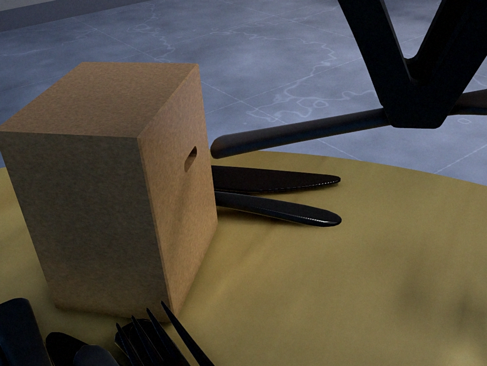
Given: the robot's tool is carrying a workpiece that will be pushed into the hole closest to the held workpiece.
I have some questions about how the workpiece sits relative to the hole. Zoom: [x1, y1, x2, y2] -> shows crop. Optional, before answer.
[70, 0, 330, 260]
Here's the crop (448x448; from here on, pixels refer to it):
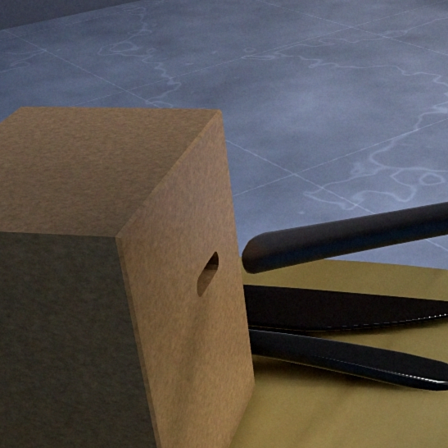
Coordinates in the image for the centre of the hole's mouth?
(208, 273)
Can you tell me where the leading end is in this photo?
(248, 254)
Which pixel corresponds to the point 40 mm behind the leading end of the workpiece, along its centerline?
(438, 220)
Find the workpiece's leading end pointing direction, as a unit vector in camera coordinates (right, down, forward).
[-0.93, 0.14, 0.35]
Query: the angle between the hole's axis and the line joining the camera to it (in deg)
71°
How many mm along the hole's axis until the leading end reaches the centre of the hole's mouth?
9.7 mm
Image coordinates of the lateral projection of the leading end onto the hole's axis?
(252, 276)
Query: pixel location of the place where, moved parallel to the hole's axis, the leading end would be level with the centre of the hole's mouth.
(203, 252)
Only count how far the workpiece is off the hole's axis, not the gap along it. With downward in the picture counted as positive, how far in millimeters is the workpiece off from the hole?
-4.4 mm
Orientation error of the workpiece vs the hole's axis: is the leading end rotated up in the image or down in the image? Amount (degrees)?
Down, 12°
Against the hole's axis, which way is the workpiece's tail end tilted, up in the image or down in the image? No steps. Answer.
Up
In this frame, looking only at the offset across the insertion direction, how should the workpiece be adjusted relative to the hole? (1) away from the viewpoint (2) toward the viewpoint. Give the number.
1
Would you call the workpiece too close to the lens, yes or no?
Yes
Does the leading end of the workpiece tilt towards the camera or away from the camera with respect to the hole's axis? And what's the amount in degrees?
Away, 7°
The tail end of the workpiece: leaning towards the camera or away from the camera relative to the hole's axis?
Towards
